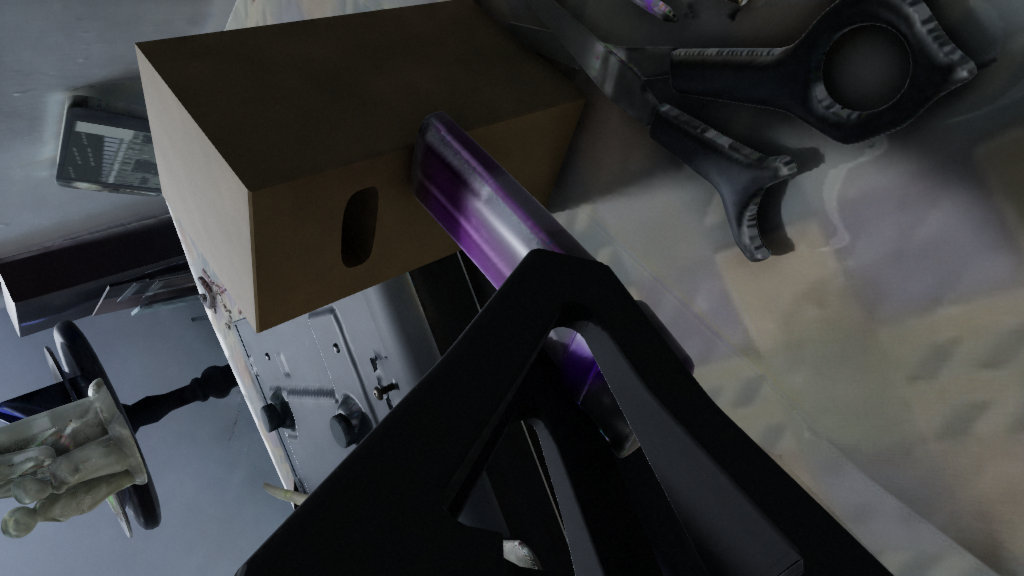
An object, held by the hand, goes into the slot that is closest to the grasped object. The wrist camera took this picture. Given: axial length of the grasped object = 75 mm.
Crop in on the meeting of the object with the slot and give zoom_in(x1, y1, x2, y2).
zoom_in(300, 0, 700, 400)
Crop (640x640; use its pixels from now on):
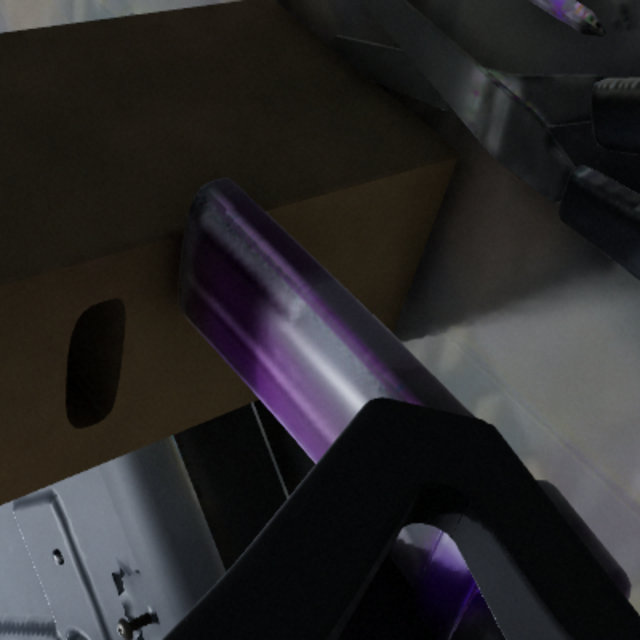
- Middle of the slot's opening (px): [94, 368]
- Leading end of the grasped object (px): [202, 248]
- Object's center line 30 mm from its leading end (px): [328, 389]
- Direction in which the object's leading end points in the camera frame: [-0.59, -0.67, 0.45]
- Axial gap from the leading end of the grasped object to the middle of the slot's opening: 2 mm
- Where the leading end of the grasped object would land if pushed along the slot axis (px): [195, 242]
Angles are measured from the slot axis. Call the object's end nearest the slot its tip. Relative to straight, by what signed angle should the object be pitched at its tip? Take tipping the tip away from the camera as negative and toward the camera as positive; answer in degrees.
+3°
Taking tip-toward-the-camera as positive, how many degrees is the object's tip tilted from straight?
-3 degrees
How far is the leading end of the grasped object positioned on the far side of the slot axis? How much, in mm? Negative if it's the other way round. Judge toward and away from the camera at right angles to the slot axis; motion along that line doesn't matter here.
-6
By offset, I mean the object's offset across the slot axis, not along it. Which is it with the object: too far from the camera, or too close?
Too close to the camera, 6 mm.
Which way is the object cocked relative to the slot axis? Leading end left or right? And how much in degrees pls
Right, 2°
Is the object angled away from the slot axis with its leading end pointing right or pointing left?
Right
